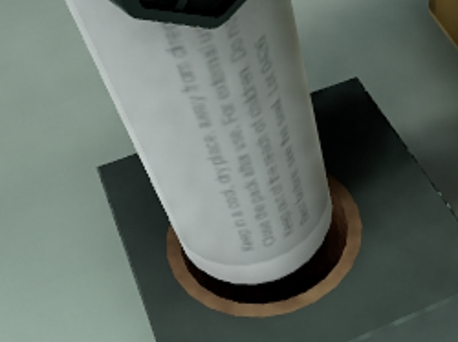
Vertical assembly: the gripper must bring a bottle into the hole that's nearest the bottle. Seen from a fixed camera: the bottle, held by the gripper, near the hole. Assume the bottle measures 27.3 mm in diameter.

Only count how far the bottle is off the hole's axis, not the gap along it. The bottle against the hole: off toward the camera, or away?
away
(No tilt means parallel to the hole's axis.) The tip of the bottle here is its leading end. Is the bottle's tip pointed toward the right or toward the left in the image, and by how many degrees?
Toward the right, 4°
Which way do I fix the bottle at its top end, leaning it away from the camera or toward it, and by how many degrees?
Away from the camera, 2°
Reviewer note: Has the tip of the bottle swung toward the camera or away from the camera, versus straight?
The tip has swung 2° away from the camera.
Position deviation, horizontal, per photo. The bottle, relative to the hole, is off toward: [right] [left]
Left
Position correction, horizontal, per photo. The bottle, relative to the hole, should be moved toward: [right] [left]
Right
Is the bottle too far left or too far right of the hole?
left
